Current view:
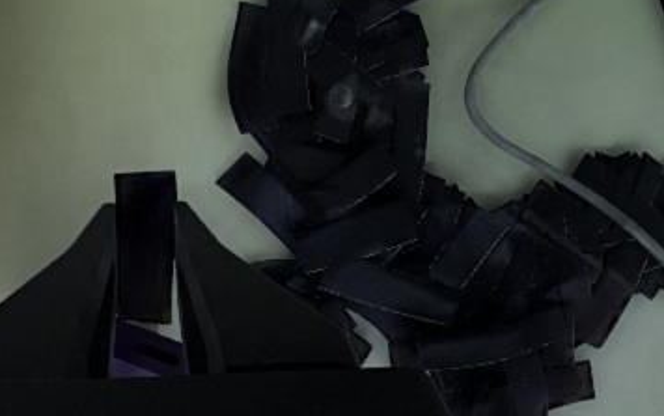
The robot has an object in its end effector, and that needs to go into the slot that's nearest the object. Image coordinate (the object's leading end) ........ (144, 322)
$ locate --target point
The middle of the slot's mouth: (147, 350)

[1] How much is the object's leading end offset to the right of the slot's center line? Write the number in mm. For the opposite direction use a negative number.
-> -3.6
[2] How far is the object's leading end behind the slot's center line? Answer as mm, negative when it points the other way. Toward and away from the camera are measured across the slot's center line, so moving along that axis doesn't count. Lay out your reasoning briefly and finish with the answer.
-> Leading end at (144, 322), slot at (147, 350)
Gap along the axis ≈ 2.9 mm
Pushed straight in, it lands at (141, 330)
Its miss has a component of 15.7 px away from the viewer
Scale that way ≈ 2.77 px/mm
Offset = 15.7 / 2.77 = 5.7 mm
So: 5.7
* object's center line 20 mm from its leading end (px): (146, 263)
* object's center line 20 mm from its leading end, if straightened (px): (165, 267)
